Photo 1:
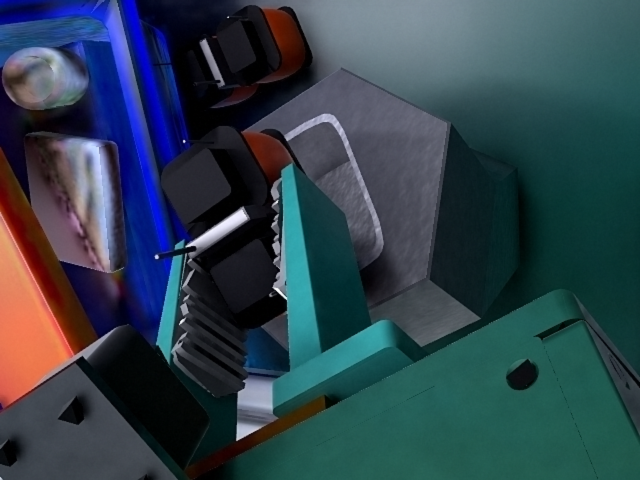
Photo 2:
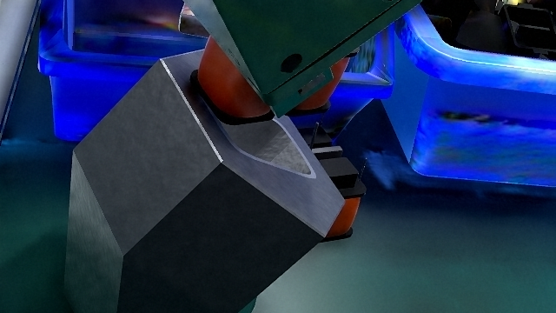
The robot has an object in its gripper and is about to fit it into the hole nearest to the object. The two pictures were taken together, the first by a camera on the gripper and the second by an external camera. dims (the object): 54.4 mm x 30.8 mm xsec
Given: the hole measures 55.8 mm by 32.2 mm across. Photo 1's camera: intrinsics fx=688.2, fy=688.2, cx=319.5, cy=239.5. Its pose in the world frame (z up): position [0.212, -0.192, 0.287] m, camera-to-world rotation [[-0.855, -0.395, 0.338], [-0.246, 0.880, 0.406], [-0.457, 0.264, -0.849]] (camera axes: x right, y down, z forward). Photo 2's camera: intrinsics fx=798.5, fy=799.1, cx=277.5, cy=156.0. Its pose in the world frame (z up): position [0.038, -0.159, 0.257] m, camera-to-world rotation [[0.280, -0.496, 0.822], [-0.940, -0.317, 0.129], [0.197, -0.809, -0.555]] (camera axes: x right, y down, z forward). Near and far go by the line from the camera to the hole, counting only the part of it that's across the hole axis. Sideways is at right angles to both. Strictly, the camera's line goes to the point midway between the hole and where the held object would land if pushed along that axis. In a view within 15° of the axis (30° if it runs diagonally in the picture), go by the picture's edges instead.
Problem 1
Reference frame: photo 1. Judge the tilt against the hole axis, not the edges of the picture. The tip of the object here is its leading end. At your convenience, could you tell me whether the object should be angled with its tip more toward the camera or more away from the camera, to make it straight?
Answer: Toward

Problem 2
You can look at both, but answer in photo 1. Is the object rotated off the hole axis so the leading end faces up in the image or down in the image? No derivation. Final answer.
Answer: up

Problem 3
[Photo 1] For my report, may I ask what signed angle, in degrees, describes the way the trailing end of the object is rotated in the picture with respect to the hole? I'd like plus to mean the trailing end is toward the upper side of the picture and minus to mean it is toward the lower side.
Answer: -16.7°

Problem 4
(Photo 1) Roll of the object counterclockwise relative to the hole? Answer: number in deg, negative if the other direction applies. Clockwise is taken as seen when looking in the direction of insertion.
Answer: +1.3
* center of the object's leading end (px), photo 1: (281, 219)
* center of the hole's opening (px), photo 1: (315, 200)
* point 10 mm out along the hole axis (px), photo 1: (299, 189)
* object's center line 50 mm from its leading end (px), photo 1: (196, 236)
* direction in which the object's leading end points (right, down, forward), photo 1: [0.37, -0.11, 0.92]
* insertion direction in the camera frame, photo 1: [0.49, 0.32, 0.81]
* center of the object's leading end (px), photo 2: (261, 93)
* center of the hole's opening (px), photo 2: (260, 134)
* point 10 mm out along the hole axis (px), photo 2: (278, 117)
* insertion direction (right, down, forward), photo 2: [-0.70, 0.65, 0.30]
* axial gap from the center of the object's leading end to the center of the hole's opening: 12.4 mm
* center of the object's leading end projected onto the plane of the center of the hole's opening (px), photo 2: (239, 115)
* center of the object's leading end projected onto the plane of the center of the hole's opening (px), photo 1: (301, 232)
